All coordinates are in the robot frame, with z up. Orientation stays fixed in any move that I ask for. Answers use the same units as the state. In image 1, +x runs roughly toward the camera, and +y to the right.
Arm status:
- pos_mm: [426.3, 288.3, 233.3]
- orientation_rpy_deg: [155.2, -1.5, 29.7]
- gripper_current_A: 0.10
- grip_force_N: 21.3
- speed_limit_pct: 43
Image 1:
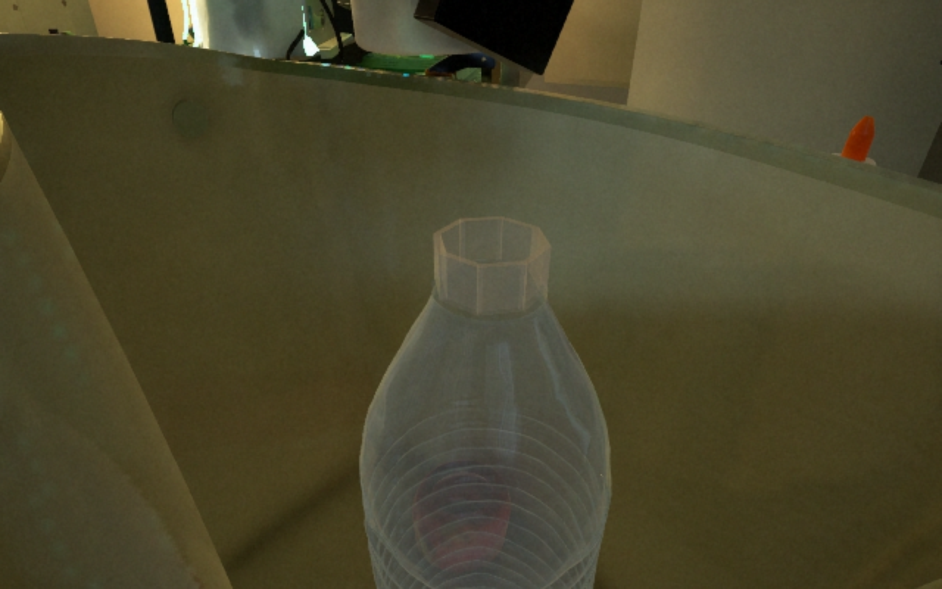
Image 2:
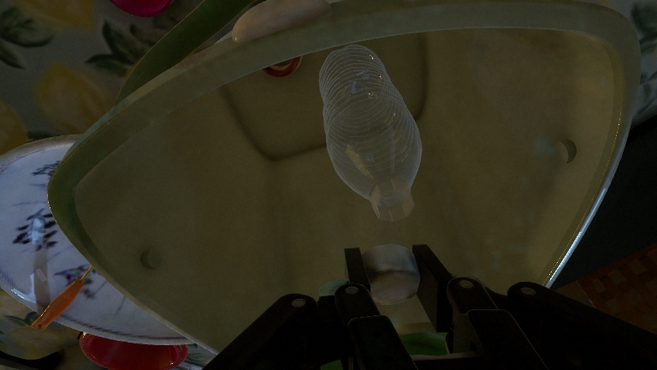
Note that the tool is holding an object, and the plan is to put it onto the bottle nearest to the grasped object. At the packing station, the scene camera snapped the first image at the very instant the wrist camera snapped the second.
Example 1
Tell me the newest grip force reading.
21.3 N
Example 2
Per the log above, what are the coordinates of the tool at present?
[426.3, 288.3, 233.3]
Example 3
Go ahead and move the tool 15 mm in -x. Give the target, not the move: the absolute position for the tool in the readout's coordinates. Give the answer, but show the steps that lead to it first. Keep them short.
Now at [426.3, 288.3, 233.3]
Move by [-15.0, 0.0, 0.0]
x: 426.3 - 15.0 = 411.3
y: 288.3 + 0.0 = 288.3
z: 233.3 + 0.0 = 233.3
So: [411.3, 288.3, 233.3]
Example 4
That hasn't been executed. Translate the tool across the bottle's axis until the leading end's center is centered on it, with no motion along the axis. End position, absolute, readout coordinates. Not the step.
[433.4, 298.0, 233.3]
